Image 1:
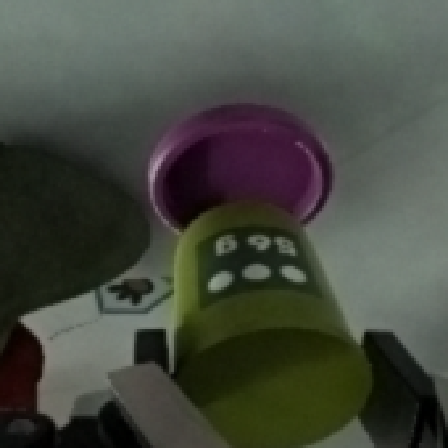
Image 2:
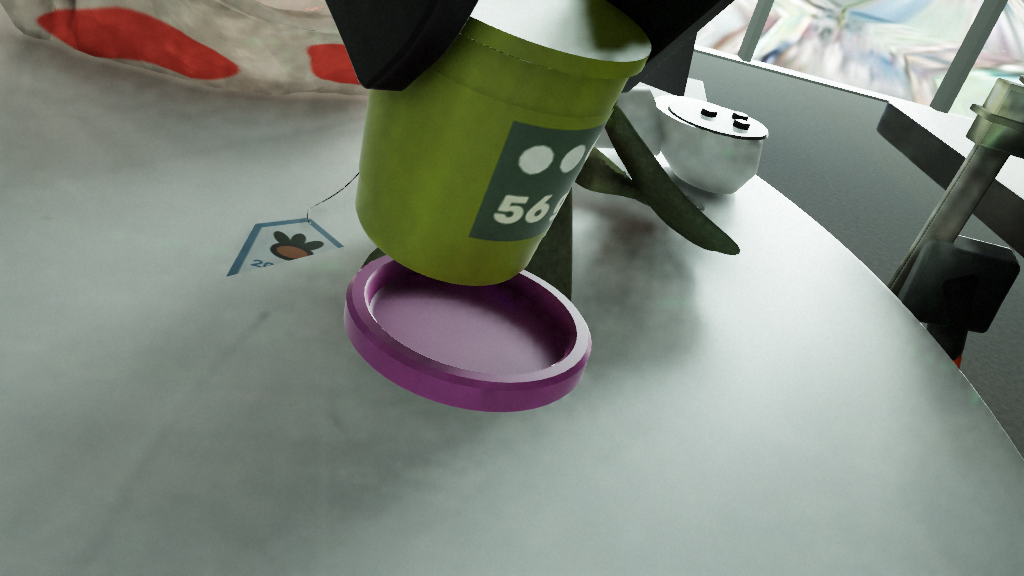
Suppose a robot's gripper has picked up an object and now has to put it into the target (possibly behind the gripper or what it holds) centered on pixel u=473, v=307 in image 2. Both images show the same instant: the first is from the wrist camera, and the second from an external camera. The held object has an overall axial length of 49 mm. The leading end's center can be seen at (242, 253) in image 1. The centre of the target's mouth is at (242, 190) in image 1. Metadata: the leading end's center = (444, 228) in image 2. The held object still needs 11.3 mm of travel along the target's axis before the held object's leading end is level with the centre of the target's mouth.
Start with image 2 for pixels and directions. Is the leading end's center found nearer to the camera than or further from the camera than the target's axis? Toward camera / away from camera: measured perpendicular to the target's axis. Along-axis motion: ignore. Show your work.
Image 2: leading end at (444, 228), target at (473, 307)
Image 1: leading end at (242, 253), target at (242, 190)
Let g be the gap along the axis, d the offset away from image 2's camera, and s the offset to the right in image 2
s ≈ -9.5 mm
In image 2 it looks 14.0 mm out along the axis: 0.86 g + 0.51 d + 0.02 s = 14.0
In image 1 it looks -1.9 mm across the axis (right is positive): -0.83 d - 0.56 s = -1.9
Solving: g = 11.3 mm, d = 8.7 mm
Answer: Further
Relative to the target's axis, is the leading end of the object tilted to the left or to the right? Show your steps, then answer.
Leading end at (444, 228)
30 mm back along its center line: (492, 96)
If it were straight, that would be at (476, 85)
The difference has a component of 18.5 px to the right
At about 5.48 px/mm, that's 18.5 / 5.48 = 3.4 mm
Its rear end leans asin(3.4 / 30) = 7° that way, so its leading end points to the left
Answer: Left
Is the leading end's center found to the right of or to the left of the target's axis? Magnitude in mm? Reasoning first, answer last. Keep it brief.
Leading end at (444, 228), target at (473, 307)
Gap along the axis ≈ 11.3 mm
Pushed straight in, it lands at (433, 276)
Its miss has a component of 46.2 px to the left
Scale that way ≈ 4.87 px/mm
Offset = 46.2 / 4.87 = 9.5 mm
Answer: Left, 9.5 mm
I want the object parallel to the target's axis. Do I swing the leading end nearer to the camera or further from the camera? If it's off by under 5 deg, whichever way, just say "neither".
Nearer
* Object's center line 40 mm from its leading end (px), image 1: (259, 366)
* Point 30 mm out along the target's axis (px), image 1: (252, 278)
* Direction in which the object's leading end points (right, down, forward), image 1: [0.00, -0.69, 0.72]
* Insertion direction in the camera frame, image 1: [0.01, -0.80, 0.60]
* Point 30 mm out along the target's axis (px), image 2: (509, 170)
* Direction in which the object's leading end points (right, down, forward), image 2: [-0.34, 0.76, 0.56]
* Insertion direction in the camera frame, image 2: [-0.24, 0.85, 0.47]
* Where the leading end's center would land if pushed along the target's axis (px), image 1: (239, 222)
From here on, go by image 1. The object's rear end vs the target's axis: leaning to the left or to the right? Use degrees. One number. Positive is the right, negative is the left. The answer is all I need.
2
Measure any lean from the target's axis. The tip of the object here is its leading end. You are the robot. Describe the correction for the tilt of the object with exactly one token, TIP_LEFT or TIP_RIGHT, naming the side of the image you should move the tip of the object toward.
TIP_RIGHT
